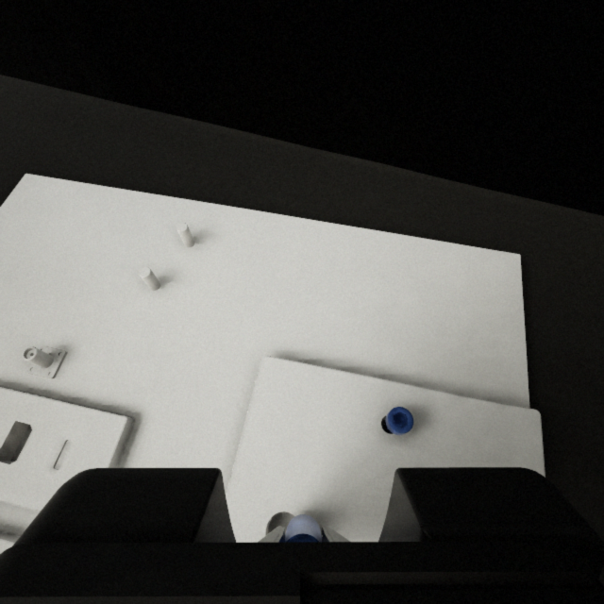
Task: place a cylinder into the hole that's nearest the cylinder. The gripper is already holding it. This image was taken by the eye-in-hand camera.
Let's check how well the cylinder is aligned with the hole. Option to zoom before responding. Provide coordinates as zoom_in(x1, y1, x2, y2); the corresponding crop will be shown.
zoom_in(250, 464, 390, 604)
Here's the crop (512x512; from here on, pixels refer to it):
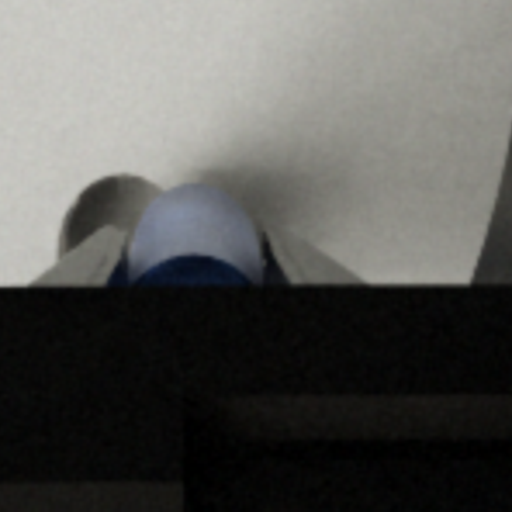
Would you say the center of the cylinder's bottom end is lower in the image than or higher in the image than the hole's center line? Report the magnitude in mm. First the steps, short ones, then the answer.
Leading end at (196, 255), hole at (122, 250)
Gap along the axis ≈ 3.1 mm
Pushed straight in, it lands at (196, 252)
Its miss has a component of 1.3 px toward the bottom of the picture
Scale that way ≈ 9.33 px/mm
Offset = 1.3 / 9.33 = 0.1 mm
Answer: 0.1 mm lower
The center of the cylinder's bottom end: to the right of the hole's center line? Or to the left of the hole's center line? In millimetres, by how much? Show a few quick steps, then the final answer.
Leading end at (196, 255), hole at (122, 250)
Gap along the axis ≈ 3.1 mm
Pushed straight in, it lands at (196, 252)
Its miss has a component of 73.7 px to the right
Scale that way ≈ 7.91 px/mm
Offset = 73.7 / 7.91 = 9.3 mm
Answer: 9.3 mm right
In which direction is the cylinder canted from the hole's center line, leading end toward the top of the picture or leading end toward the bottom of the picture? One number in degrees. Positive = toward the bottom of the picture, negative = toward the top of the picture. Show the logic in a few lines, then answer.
Leading end at (196, 255)
10 mm back along its center line: (196, 270)
If it were straight, that would be at (195, 264)
The difference has a component of 6.0 px toward the bottom of the picture
At about 10.09 px/mm, that's 6.0 / 10.09 = 0.6 mm
Its rear end leans asin(0.6 / 10) = 3° that way, so its leading end points toward the top of the picture
Answer: -3
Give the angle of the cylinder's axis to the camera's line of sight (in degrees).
9
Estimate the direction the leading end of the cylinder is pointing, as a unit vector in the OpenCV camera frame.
[0.01, 0.40, 0.92]
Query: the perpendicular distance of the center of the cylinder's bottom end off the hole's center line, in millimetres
9.3
